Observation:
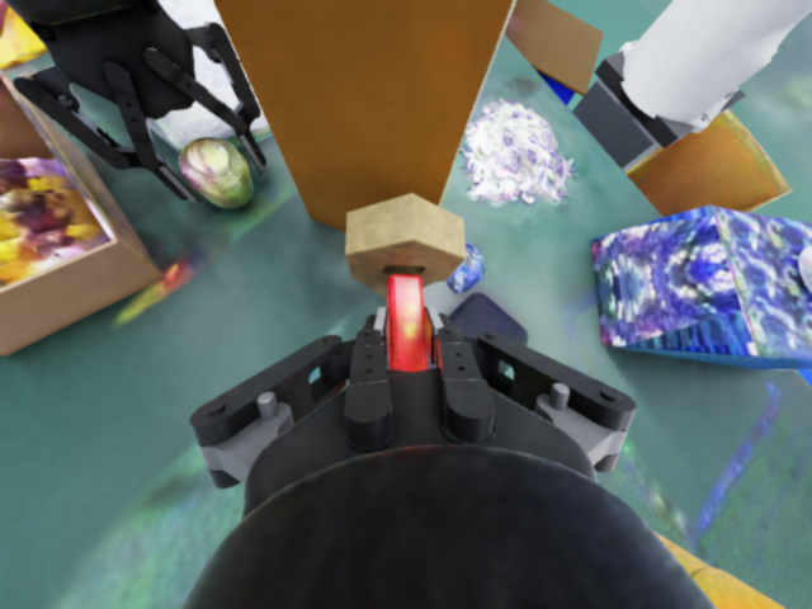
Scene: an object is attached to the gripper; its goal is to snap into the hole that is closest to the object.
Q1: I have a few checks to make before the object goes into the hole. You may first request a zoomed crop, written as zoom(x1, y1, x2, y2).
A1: zoom(310, 240, 470, 400)
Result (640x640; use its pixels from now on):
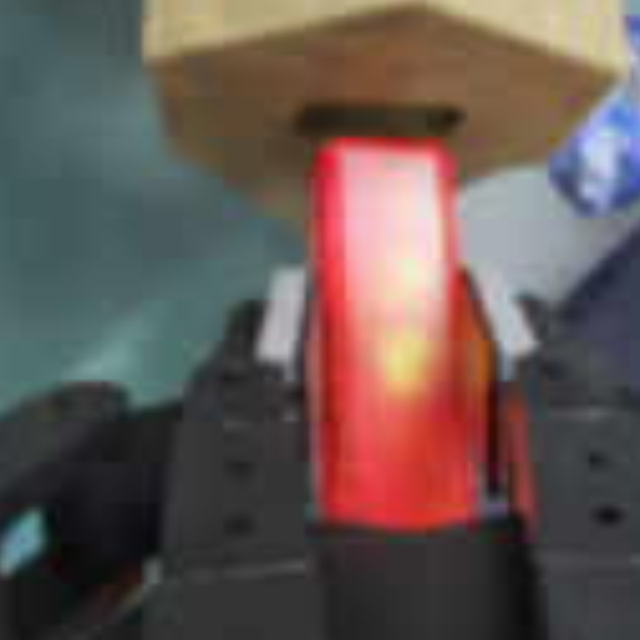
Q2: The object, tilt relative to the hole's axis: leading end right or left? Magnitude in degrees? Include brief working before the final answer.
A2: Leading end at [379, 143]
50 mm back along its center line: [391, 426]
If it were straight, that would be at [387, 427]
The difference has a component of 4.6 px right
At about 6.01 px/mm, that's 4.6 / 6.01 = 0.8 mm
Its rear end leans asin(0.8 / 50) = 1° that way, so its leading end points left
=> 1 degree left
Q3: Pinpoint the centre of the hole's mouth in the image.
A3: [377, 121]
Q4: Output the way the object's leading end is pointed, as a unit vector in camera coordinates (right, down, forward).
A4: [-0.04, -0.97, 0.25]
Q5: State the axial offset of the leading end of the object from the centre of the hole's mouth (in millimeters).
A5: 2.5
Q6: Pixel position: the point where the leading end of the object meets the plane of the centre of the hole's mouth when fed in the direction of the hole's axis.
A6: [378, 130]
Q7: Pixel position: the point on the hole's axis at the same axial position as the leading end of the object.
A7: [377, 134]
